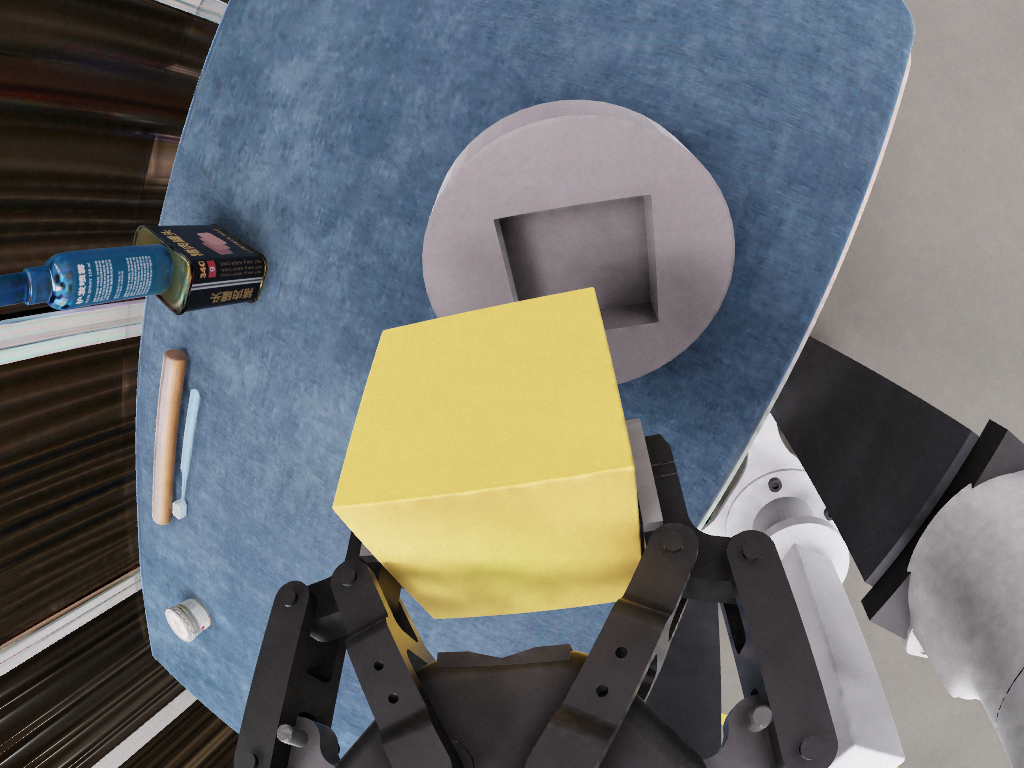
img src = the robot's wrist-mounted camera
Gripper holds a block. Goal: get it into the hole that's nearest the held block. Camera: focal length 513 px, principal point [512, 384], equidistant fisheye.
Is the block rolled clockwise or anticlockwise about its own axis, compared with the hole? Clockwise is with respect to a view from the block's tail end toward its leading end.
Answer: Anticlockwise
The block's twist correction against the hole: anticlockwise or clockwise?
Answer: The twist correction is clockwise.
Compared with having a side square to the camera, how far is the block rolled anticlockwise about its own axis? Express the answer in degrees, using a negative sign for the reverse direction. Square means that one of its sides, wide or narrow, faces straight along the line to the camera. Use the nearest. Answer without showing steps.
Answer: 13.7
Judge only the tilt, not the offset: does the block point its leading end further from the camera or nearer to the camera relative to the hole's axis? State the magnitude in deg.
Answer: Nearer, 0.3 degrees
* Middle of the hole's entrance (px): [583, 273]
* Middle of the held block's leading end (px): [510, 387]
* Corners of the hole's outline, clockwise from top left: [493, 219], [651, 194], [658, 322], [523, 342]
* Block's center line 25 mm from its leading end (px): [510, 440]
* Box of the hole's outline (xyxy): [493, 194, 658, 342]
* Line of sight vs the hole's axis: 30.7 degrees
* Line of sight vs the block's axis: 42.8 degrees
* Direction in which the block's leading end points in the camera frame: [0.00, -0.68, 0.74]
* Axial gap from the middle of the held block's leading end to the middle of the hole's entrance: 75.7 mm
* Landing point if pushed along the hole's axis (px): [511, 277]
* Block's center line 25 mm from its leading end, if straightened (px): [509, 440]
